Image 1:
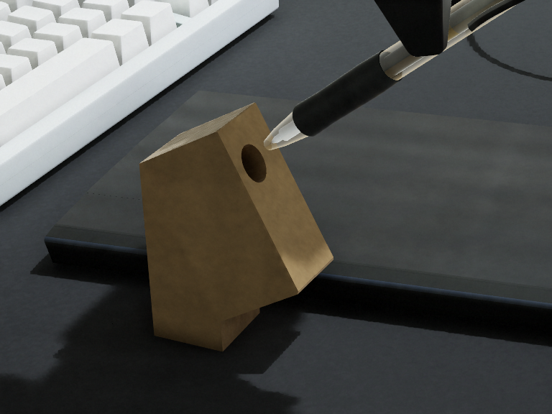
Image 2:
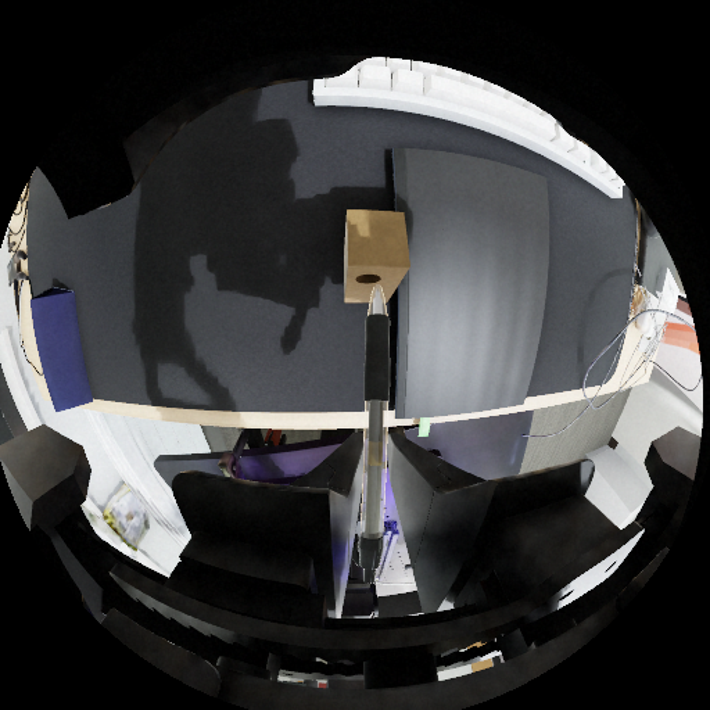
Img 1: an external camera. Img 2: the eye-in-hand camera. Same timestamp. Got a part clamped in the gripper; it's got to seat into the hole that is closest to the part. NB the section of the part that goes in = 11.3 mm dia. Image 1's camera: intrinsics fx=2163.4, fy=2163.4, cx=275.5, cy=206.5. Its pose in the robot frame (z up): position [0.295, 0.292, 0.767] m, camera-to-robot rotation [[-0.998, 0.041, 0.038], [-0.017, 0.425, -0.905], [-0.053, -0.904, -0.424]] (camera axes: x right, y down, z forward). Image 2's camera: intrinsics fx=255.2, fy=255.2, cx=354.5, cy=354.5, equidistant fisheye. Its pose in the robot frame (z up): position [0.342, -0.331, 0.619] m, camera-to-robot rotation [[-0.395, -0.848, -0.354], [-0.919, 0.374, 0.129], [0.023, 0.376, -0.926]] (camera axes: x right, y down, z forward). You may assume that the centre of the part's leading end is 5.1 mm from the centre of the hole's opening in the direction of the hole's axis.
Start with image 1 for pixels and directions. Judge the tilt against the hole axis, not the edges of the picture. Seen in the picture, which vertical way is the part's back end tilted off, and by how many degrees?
Up, 9°
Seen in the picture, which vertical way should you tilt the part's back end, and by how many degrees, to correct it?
Down, 9°
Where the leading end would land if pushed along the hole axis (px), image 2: [377, 276]
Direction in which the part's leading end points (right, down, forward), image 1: [-0.68, 0.42, 0.60]
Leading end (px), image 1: [267, 145]
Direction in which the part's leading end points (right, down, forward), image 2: [0.03, -0.97, 0.25]
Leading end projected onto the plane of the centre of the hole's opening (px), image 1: [254, 150]
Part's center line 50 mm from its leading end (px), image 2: [377, 389]
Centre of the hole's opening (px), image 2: [368, 279]
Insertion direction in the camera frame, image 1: [-0.79, 0.30, 0.53]
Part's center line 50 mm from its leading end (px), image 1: [378, 73]
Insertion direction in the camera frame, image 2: [-0.02, -1.00, 0.09]
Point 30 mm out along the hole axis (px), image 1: [329, 132]
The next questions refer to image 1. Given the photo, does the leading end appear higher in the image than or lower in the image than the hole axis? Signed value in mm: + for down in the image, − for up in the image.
-3.7
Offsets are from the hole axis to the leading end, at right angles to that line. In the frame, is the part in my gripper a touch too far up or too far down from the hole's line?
up
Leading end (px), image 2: [377, 286]
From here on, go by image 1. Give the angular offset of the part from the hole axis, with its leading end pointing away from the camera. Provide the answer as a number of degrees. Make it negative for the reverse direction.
5
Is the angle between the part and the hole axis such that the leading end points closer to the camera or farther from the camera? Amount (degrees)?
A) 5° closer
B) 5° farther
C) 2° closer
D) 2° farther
B
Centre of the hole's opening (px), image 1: [253, 163]
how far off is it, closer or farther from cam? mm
farther, 3.5 mm
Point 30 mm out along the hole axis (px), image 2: [370, 337]
